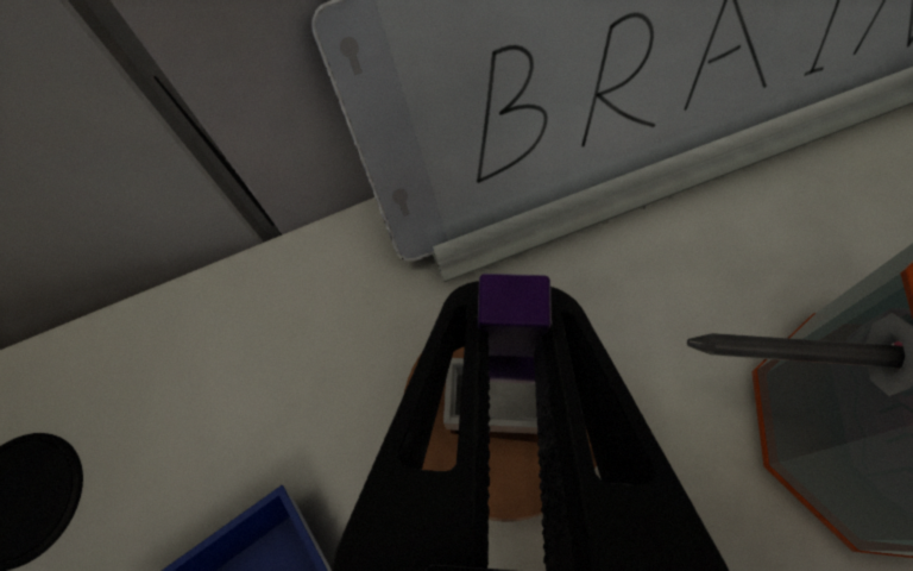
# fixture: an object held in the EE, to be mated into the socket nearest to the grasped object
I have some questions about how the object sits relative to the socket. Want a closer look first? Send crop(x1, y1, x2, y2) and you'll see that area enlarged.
crop(330, 180, 670, 520)
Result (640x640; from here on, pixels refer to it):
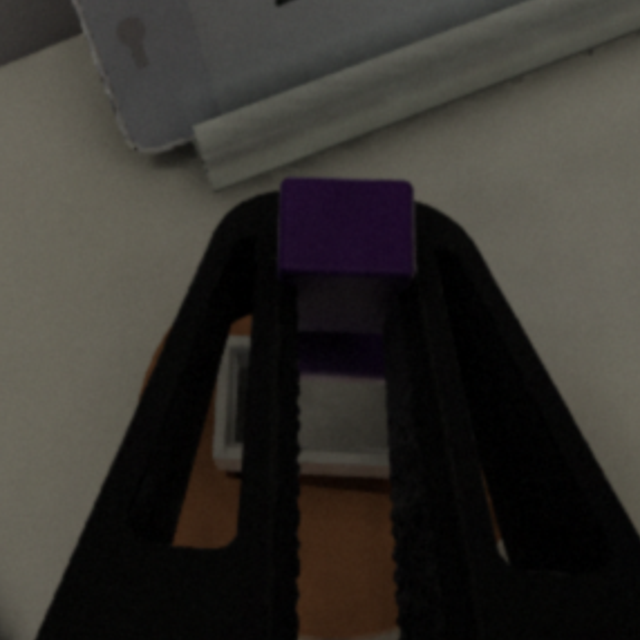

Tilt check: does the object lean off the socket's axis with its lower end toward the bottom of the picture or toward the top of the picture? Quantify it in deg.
Up, 3°

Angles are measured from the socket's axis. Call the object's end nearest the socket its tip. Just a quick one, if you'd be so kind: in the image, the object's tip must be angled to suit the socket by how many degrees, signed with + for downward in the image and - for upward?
+3°

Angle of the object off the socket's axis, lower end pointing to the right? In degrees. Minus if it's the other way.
-2

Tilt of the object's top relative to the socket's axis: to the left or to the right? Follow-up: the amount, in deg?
Right, 2°

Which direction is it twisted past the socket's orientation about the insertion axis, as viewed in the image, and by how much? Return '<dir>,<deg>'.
counterclockwise,4

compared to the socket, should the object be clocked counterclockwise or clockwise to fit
clockwise

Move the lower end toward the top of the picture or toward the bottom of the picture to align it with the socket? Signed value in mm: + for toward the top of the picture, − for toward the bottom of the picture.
-0.7

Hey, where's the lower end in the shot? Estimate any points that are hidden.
(316, 415)

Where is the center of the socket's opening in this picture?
(326, 426)

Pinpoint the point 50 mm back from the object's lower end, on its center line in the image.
(326, 354)

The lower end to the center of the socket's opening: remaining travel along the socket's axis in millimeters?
Can't tell exactly from nearly end-on: roughly 1 to 23 mm. A look from the side would help.

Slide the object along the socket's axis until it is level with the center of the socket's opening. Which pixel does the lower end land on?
(316, 423)
